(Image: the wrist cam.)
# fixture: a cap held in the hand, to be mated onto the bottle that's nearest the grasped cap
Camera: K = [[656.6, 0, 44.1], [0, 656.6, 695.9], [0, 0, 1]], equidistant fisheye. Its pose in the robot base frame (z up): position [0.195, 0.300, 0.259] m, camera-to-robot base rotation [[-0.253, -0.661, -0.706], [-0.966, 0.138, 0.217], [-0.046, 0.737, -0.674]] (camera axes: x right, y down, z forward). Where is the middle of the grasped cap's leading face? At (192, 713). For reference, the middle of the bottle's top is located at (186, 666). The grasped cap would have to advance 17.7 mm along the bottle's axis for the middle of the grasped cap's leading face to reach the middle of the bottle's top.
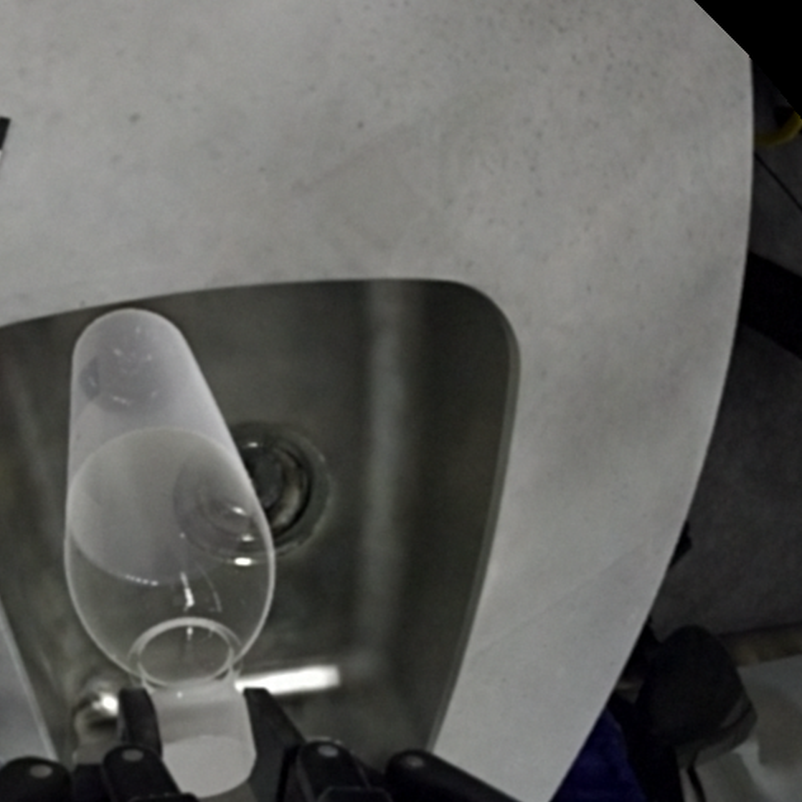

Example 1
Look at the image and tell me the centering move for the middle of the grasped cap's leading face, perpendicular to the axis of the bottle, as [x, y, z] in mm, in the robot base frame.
[0.0, -0.2, 0.0]

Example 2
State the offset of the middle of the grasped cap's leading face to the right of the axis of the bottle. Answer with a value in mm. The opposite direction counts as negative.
-0.2

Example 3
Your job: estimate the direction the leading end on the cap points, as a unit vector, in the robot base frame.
[0.08, 0.00, -1.00]

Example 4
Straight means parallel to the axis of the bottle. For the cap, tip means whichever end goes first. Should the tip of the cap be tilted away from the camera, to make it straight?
Yes

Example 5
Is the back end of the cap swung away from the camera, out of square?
Yes

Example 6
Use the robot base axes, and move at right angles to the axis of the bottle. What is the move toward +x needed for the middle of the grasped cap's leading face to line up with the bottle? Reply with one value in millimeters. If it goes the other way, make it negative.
0.0
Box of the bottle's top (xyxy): [128, 622, 243, 705]
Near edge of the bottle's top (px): (179, 623)
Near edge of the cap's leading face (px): (187, 679)
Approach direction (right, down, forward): [0.05, -0.74, 0.67]
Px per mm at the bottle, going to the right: 3.5
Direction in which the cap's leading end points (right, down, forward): [0.02, -0.79, 0.62]
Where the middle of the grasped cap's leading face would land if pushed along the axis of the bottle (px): (185, 666)
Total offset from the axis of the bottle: 0.2 mm
